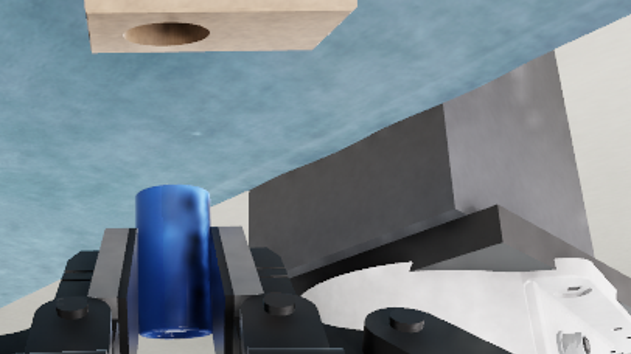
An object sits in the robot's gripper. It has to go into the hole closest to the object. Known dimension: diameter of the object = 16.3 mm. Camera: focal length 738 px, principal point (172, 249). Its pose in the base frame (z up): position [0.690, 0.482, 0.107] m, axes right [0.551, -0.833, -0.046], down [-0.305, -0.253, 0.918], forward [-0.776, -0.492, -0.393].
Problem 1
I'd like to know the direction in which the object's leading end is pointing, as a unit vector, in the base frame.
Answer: [0.10, 0.15, -0.98]
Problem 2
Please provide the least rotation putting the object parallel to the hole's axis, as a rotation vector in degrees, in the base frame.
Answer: [9, -12, -1]
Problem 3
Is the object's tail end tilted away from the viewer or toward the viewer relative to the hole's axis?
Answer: Toward
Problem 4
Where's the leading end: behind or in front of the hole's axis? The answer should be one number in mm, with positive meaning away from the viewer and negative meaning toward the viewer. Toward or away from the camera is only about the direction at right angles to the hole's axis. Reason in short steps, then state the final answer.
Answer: Leading end at (172, 195), hole at (166, 34)
Gap along the axis ≈ 31.8 mm
Pushed straight in, it lands at (167, 48)
Its miss has a component of 13.4 px away from the viewer
Scale that way ≈ 1.26 px/mm
Offset = 13.4 / 1.26 = 10.6 mm
=> +10.6
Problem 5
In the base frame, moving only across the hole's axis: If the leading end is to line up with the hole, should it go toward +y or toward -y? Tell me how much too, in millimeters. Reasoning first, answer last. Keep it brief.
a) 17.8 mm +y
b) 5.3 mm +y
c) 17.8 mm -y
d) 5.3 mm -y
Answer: Move to the right ≈ -0.1 mm, along [0.56, -0.82, -0.08]
Move away from the viewer ≈ -10.7 mm, along [-0.77, -0.49, -0.41]
y: -0.1 × -0.82 + -10.7 × -0.49 = 5.3 mm
=> b
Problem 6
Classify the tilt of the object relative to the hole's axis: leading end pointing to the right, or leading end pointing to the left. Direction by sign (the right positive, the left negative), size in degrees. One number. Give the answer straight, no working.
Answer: 0
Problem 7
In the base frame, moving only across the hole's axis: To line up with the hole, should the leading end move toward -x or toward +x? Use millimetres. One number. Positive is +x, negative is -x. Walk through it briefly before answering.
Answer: Move to the right ≈ -0.1 mm, along [0.56, -0.82, -0.08]
Move away from the viewer ≈ -10.7 mm, along [-0.77, -0.49, -0.41]
x: -0.1 × 0.56 + -10.7 × -0.77 = 8.2 mm
=> +8.2
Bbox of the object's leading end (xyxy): [134, 183, 209, 206]
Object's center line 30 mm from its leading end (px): (176, 333)
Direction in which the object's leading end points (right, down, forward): [-0.03, -0.97, 0.24]
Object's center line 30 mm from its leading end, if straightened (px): (176, 333)
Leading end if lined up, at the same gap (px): (171, 193)
